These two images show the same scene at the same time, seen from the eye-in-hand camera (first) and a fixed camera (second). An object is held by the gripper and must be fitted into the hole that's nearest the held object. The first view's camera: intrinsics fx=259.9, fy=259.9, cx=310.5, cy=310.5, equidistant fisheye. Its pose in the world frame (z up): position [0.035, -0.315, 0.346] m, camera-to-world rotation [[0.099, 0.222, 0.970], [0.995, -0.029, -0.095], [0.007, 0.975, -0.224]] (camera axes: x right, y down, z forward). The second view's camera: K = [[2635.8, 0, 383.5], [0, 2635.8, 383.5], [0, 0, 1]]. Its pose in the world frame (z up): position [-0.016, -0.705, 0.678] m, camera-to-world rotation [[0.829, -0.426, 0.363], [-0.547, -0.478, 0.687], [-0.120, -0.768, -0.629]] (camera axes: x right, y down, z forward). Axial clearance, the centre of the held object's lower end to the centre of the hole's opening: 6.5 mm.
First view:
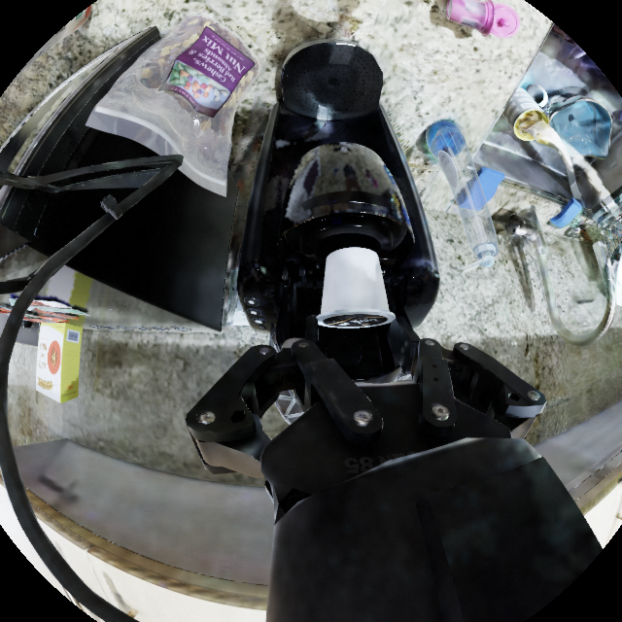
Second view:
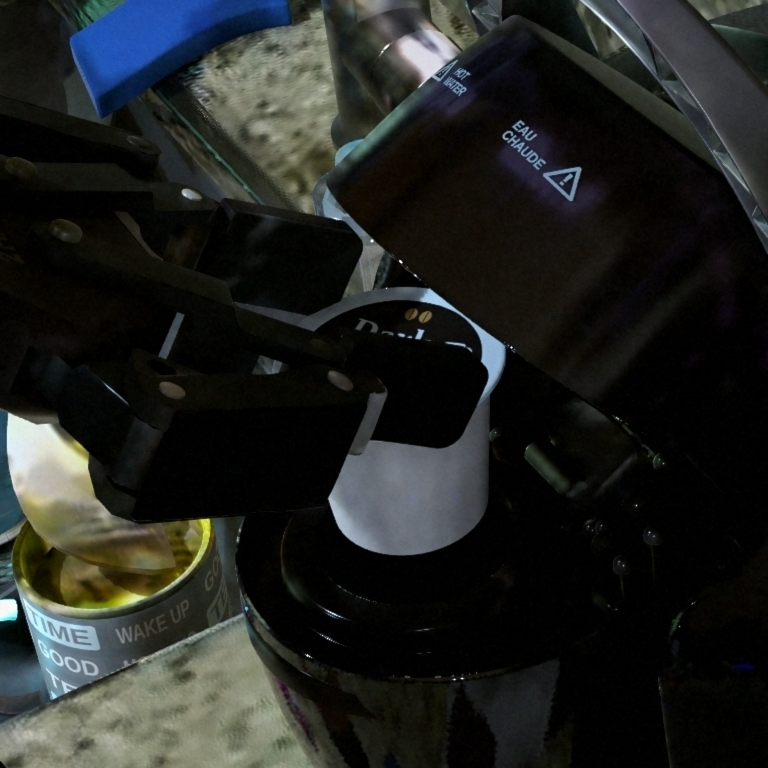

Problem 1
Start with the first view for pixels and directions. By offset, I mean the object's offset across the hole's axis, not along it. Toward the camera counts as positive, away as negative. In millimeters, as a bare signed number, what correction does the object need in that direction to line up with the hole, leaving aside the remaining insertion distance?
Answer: 2.0
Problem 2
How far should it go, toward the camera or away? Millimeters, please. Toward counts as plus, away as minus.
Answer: +2.0 mm
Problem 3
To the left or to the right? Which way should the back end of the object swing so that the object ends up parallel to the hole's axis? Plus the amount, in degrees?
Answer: 0°
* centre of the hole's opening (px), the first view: (346, 249)
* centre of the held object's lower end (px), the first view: (352, 259)
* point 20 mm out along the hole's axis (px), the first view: (348, 276)
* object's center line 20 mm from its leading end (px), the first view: (353, 286)
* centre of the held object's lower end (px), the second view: (411, 501)
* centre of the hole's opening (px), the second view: (416, 533)
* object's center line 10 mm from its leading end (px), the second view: (405, 469)
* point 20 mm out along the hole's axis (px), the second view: (406, 468)
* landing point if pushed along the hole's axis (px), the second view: (414, 522)
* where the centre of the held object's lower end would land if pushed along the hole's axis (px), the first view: (351, 250)
